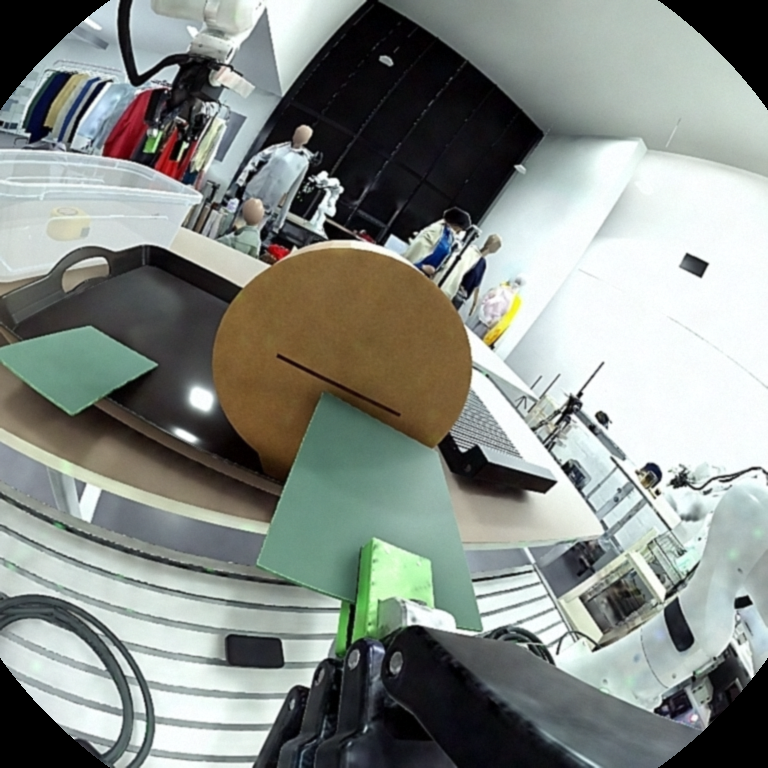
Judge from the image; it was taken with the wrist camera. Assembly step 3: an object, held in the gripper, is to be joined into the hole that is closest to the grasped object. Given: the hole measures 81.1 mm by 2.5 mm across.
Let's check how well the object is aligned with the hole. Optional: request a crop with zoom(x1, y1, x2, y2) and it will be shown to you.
zoom(150, 260, 530, 640)
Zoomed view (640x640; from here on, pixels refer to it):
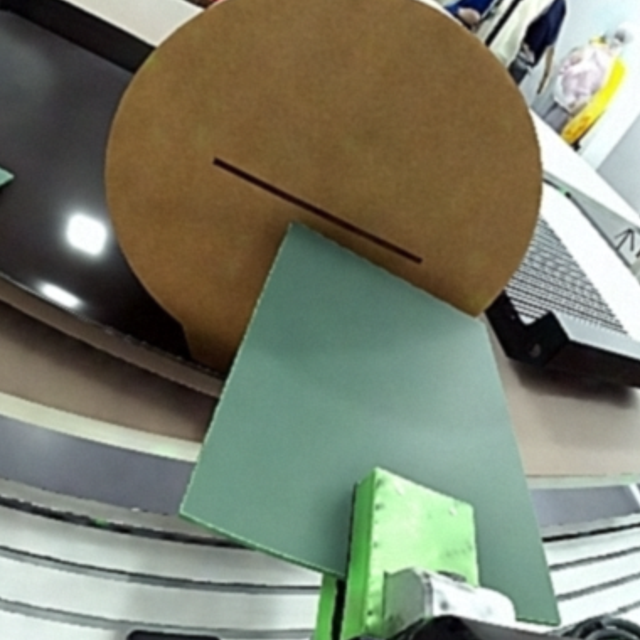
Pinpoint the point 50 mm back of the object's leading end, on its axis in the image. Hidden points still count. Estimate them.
x=393, y=362
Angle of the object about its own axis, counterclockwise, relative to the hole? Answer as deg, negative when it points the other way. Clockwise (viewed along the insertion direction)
0
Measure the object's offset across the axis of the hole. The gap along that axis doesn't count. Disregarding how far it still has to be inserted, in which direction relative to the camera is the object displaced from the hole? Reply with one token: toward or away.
away
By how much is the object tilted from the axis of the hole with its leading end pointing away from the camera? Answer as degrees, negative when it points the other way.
9
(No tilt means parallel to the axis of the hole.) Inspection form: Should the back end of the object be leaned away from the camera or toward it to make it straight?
The back end should be leaned 9° away from the camera.
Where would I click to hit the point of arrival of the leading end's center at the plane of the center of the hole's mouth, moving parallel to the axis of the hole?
x=390, y=266
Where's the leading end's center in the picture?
x=392, y=276
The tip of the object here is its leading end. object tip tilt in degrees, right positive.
4
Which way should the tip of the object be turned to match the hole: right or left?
Left
